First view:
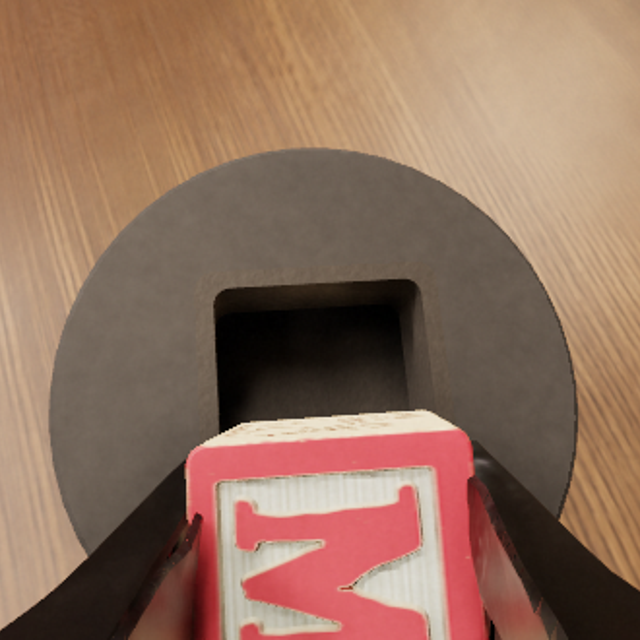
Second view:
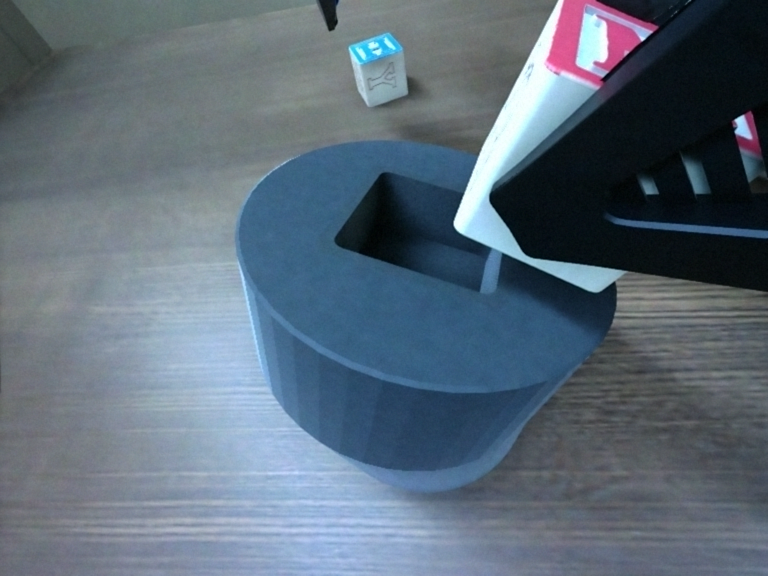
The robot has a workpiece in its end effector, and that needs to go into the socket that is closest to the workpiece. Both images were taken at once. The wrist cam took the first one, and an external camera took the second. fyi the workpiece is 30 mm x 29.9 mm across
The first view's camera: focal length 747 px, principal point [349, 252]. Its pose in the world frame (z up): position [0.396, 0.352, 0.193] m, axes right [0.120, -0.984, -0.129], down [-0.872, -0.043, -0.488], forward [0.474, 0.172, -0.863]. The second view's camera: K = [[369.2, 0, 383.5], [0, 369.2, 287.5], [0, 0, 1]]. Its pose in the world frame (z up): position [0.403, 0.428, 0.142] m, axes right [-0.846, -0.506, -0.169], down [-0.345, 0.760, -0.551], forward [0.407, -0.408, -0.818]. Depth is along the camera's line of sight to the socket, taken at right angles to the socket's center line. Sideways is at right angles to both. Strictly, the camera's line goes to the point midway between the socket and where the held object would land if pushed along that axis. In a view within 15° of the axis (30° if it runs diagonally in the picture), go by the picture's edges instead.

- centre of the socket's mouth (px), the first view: [327, 387]
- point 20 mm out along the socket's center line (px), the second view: [451, 141]
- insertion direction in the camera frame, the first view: [-0.15, 0.31, 0.94]
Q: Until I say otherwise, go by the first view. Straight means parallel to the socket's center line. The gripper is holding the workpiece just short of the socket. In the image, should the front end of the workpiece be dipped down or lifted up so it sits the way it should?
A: down
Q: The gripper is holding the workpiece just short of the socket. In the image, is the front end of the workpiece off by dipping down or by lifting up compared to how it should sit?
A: up
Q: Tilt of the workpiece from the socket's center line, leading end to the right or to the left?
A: right
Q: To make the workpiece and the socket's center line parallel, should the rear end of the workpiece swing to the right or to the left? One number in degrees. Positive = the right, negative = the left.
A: 9
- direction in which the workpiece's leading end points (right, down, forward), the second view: [-0.21, 0.52, 0.83]
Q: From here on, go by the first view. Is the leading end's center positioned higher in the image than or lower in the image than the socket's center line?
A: lower
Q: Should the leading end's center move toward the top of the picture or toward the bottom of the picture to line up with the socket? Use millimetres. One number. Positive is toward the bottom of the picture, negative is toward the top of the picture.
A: -20.6
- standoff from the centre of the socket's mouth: 10.9 mm
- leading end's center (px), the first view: [341, 524]
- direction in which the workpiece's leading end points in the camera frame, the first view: [0.00, 0.15, 0.99]
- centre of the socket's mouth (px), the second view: [429, 223]
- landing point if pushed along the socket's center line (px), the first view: [331, 521]
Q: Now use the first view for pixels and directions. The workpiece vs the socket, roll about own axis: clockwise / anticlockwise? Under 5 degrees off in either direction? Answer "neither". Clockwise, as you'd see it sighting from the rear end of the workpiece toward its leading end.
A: neither
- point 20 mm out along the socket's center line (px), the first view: [345, 368]
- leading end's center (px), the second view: [535, 212]
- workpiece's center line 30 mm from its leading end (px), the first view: [337, 585]
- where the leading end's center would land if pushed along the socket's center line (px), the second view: [515, 252]
